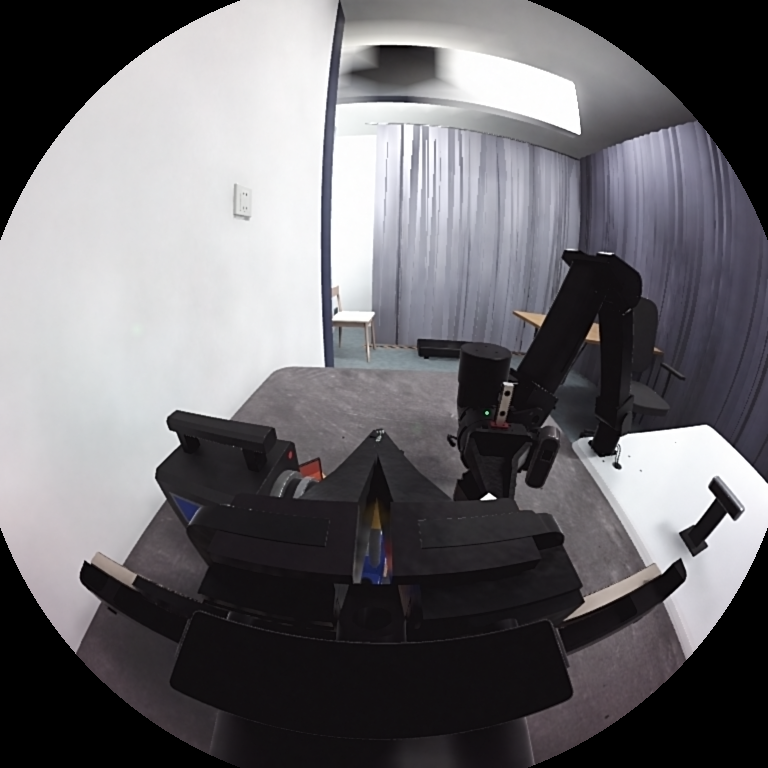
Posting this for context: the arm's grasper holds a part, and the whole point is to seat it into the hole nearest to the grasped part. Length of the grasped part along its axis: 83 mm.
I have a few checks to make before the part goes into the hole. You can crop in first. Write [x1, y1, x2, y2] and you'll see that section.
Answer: [310, 510, 410, 610]
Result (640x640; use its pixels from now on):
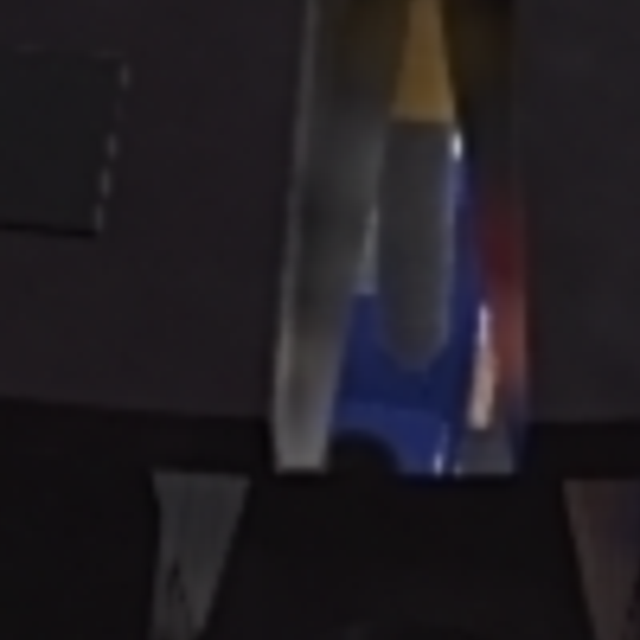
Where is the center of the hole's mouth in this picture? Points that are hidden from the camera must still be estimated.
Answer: (354, 468)
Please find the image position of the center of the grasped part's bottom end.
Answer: (411, 353)
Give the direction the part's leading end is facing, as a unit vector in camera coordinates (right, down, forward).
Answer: [-0.03, 0.91, 0.42]
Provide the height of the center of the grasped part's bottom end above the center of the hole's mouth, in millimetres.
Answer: 11.6 mm
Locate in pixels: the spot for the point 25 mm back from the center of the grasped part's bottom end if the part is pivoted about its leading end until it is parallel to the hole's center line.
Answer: (411, 228)
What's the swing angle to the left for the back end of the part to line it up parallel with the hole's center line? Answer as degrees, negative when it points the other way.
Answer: 0
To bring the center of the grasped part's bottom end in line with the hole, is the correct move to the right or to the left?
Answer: left
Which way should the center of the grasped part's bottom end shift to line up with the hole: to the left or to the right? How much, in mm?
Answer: left, 6.0 mm
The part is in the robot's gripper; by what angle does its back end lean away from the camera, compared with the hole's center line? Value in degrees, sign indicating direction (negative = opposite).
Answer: 1
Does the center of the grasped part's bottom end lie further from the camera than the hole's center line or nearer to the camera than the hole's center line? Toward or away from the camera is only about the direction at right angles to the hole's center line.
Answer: further
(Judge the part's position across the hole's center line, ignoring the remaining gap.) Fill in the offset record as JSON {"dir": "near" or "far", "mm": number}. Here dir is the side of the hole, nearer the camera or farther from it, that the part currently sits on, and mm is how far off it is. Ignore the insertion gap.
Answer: {"dir": "far", "mm": 7.9}
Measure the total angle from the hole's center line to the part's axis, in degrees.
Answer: 1°
